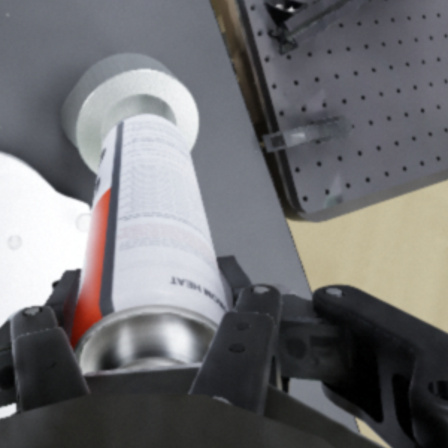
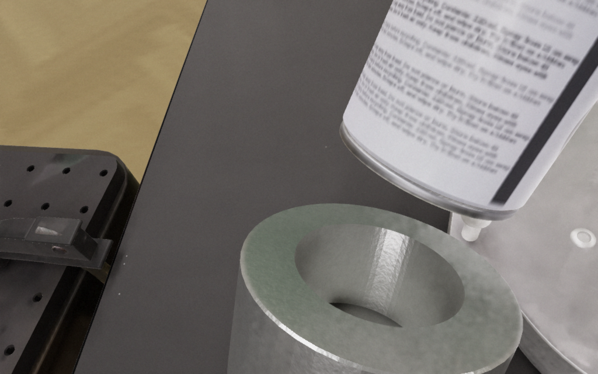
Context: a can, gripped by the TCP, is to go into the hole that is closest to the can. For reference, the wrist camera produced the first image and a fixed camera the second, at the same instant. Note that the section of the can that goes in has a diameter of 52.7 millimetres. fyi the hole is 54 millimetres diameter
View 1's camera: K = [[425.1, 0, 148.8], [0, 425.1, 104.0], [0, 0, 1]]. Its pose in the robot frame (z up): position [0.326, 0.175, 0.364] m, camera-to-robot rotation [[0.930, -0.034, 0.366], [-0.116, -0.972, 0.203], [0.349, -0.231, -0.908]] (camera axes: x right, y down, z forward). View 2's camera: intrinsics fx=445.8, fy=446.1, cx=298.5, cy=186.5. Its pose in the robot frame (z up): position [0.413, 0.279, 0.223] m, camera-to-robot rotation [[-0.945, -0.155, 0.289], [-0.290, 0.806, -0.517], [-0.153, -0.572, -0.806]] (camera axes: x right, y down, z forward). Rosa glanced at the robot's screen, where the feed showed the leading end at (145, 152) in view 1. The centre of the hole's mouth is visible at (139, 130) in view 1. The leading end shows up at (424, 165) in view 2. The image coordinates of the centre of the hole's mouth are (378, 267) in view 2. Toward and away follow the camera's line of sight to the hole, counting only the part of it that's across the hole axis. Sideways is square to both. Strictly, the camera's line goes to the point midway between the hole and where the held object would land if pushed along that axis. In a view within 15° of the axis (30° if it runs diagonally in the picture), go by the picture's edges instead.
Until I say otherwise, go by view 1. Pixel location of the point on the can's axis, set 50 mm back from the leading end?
(146, 199)
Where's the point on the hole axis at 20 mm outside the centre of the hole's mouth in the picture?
(146, 143)
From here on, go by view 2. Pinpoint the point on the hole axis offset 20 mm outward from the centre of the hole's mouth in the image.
(393, 212)
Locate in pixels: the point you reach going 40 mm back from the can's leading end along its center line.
(504, 22)
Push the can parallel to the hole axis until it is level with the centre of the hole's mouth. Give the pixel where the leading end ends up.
(392, 275)
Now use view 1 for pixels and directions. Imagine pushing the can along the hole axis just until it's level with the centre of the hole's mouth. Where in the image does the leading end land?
(132, 127)
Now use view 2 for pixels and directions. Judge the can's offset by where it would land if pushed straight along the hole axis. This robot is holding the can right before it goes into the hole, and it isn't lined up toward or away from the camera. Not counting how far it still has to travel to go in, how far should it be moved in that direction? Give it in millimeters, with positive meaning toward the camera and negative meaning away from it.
-2.5 mm
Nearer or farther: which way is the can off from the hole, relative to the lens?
Nearer
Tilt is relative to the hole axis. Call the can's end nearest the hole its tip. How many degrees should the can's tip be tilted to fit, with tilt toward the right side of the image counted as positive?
12°
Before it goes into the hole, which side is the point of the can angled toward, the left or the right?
It's angled toward the left.
